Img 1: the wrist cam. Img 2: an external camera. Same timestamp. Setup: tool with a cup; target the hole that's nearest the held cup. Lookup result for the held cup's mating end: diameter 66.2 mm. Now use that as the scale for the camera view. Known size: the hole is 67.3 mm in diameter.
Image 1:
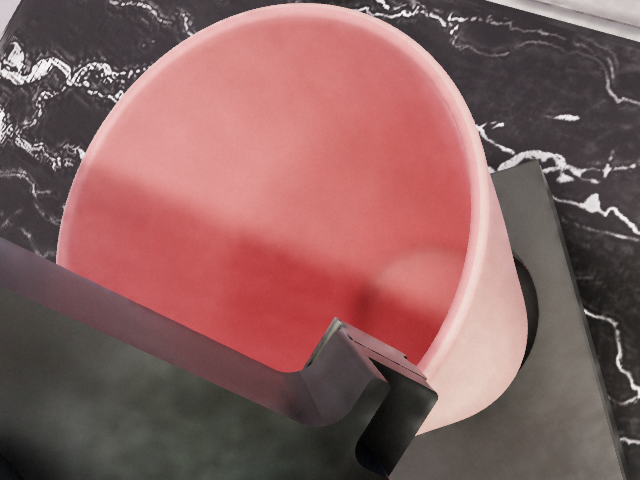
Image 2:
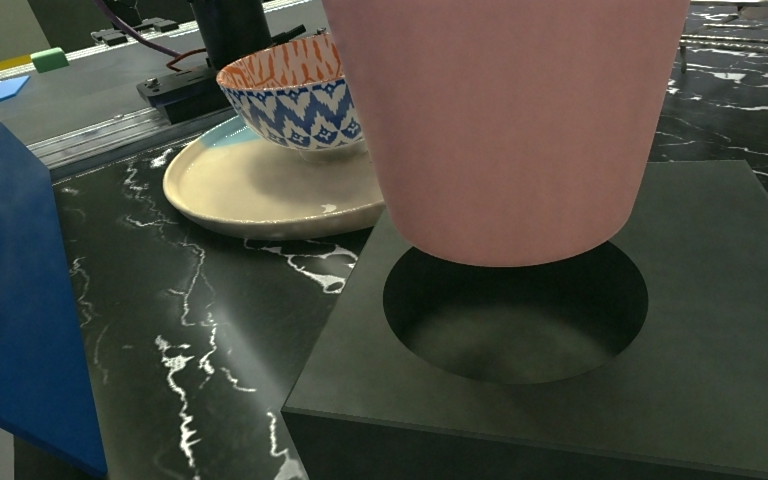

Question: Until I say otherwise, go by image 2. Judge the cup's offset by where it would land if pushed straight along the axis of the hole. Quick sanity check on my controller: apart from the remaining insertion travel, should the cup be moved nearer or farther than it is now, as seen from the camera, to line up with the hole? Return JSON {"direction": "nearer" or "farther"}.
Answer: {"direction": "nearer"}
